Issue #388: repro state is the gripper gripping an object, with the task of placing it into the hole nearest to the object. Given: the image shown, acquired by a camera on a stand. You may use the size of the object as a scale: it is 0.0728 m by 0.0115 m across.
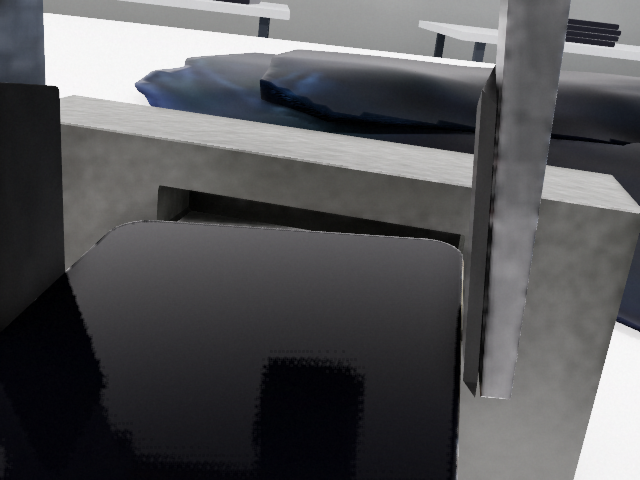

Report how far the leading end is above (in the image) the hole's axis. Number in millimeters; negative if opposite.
+2.0
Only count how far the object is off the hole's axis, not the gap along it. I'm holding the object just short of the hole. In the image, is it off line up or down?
up
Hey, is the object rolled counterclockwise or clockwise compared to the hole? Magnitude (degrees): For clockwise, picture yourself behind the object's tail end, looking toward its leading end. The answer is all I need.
Counterclockwise, 5.9°
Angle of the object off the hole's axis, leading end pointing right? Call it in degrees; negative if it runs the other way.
+0.4
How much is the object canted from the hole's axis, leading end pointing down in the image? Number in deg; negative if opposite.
-7.5
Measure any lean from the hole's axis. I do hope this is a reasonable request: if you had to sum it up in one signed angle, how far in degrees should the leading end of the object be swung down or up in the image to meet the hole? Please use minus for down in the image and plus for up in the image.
-7.5°
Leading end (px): (287, 253)
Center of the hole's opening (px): (304, 234)
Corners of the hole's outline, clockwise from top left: (158, 184), (465, 235), (456, 286), (155, 234)
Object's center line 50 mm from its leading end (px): (213, 395)
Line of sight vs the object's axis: 29.0°
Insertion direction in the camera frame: [0.18, -0.29, 0.94]
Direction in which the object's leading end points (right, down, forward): [0.18, -0.42, 0.89]
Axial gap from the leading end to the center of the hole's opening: 20.0 mm
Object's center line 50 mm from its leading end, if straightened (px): (213, 357)
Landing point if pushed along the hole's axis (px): (305, 226)
